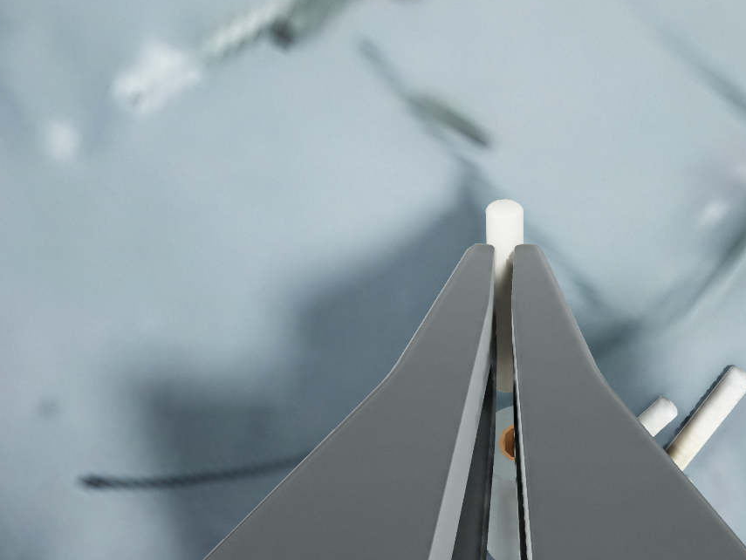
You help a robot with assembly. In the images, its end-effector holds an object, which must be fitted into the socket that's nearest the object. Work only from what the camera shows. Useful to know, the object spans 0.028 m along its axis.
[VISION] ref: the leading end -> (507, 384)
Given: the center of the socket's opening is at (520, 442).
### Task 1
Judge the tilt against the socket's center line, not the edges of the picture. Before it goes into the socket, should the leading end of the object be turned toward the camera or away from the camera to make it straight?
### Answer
away
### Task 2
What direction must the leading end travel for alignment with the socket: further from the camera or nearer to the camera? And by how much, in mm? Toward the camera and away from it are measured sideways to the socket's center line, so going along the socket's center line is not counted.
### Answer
further, 3 mm
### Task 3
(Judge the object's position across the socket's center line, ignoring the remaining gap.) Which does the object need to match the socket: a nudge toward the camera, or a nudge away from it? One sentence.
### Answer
It needs a nudge away from the camera.
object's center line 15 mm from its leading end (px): (505, 294)
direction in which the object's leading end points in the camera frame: [0.00, 0.84, 0.54]
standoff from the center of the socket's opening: 23 mm
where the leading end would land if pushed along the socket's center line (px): (507, 458)
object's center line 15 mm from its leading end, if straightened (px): (506, 322)
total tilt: 20 degrees
